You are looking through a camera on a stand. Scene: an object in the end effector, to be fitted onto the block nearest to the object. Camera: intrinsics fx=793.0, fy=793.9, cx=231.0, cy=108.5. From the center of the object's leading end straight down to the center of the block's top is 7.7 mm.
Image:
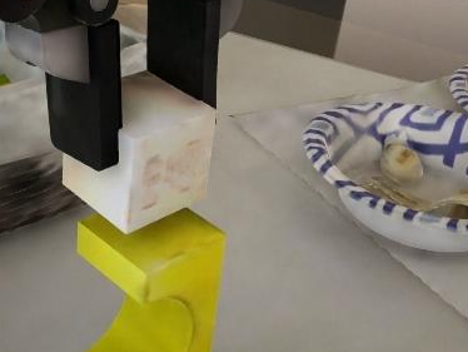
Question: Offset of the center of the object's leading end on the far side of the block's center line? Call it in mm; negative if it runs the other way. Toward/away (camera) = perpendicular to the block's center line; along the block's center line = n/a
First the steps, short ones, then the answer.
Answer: Leading end at [134, 191], block at [152, 227]
Gap along the axis ≈ 7.7 mm
Pushed straight on, it lands at [132, 214]
Its miss has a component of 11.2 px farther from the camera
Scale that way ≈ 2.03 px/mm
Offset = 11.2 / 2.03 = 5.5 mm
Final answer: 5.5

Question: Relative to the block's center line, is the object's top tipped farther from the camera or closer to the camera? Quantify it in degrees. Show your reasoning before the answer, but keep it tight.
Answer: Leading end at [134, 191]
20 mm back along its center line: [139, 129]
If it were straight, that would be at [138, 127]
The difference has a component of 1.6 px closer to the camera
At about 1.74 px/mm, that's 1.6 / 1.74 = 0.9 mm
Its top leans asin(0.9 / 20) = 3° that way, so its leading end points farther from the camera
Final answer: closer, 3 deg

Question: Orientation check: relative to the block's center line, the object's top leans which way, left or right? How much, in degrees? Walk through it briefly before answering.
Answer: Leading end at [134, 191]
20 mm back along its center line: [139, 129]
If it were straight, that would be at [138, 127]
The difference has a component of 1.0 px right
At about 3.79 px/mm, that's 1.0 / 3.79 = 0.3 mm
Its top leans asin(0.3 / 20) = 1° that way, so its leading end points left
Final answer: right, 1 deg

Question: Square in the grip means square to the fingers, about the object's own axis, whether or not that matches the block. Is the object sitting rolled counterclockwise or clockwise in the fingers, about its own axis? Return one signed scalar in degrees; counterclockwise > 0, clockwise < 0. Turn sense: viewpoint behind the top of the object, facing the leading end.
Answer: -1
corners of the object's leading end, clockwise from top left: [61, 184], [140, 153], [206, 198], [126, 236]
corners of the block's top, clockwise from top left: [76, 220], [158, 187], [227, 234], [145, 274]
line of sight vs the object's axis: 55 deg
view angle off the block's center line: 56 deg
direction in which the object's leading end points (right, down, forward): [-0.13, 0.88, 0.47]
